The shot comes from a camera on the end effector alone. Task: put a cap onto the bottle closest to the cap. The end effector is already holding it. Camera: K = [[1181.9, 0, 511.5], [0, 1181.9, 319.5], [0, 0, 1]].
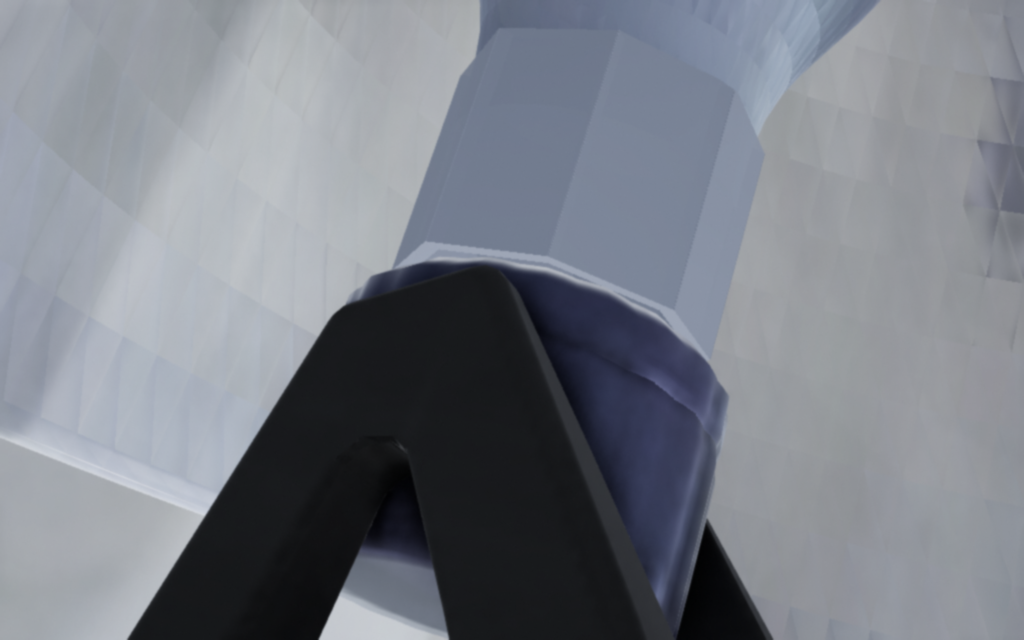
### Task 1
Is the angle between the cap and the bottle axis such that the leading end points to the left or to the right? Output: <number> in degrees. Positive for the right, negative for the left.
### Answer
0

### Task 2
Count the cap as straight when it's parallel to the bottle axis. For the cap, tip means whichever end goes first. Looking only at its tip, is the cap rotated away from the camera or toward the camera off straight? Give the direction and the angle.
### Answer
Away from the camera, 9°

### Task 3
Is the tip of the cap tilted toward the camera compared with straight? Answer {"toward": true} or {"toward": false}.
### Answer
{"toward": false}

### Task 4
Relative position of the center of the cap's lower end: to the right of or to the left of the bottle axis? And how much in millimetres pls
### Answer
Right, 0.1 mm
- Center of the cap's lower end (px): x=540, y=348
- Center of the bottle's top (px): x=549, y=315
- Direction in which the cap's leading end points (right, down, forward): [0.28, -0.86, 0.42]
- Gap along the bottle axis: 3.2 mm
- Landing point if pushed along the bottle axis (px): x=550, y=316
